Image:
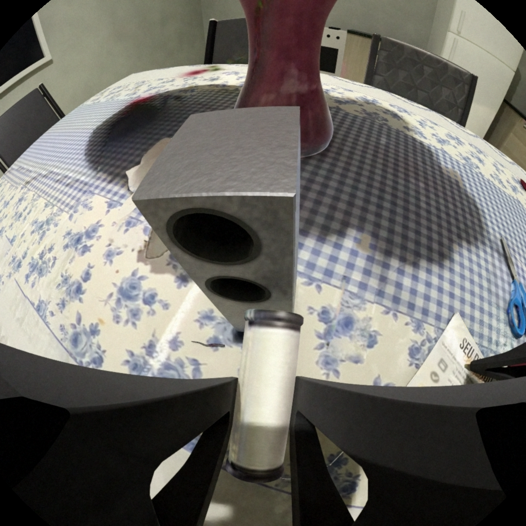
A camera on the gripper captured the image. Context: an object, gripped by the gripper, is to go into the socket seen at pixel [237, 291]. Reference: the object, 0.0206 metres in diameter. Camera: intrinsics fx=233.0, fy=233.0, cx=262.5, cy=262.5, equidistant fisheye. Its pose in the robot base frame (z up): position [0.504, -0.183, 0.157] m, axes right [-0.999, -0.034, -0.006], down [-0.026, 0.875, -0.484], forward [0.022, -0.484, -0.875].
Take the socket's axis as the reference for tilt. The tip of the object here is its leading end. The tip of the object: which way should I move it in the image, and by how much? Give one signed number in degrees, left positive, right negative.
-2°

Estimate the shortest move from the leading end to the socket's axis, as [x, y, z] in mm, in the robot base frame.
[14.6, -1.5, -2.1]

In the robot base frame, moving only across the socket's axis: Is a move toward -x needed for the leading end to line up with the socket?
no

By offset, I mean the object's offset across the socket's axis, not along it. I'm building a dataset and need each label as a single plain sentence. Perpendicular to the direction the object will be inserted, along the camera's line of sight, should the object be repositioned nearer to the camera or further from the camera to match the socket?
It should be repositioned further from the camera.

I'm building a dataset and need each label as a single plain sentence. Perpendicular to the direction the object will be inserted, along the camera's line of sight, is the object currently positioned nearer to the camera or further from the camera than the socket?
It is positioned nearer to the camera.

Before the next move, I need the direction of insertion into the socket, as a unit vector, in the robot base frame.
[-0.10, -0.99, 0.00]

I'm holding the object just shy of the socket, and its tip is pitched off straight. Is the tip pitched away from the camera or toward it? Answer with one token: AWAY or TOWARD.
TOWARD

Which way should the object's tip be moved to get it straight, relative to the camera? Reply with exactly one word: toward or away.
away

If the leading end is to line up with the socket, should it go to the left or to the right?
left

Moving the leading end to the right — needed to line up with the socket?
no

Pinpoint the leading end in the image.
(274, 314)

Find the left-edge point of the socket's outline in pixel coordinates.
(209, 286)

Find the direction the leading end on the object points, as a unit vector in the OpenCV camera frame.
[0.12, -0.93, 0.34]

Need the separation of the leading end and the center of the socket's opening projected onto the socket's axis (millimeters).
7.7 mm

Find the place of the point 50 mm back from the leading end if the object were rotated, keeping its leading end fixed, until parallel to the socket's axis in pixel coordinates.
(254, 456)

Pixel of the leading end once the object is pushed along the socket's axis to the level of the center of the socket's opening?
(276, 293)

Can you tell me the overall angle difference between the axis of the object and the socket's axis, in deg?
9 deg
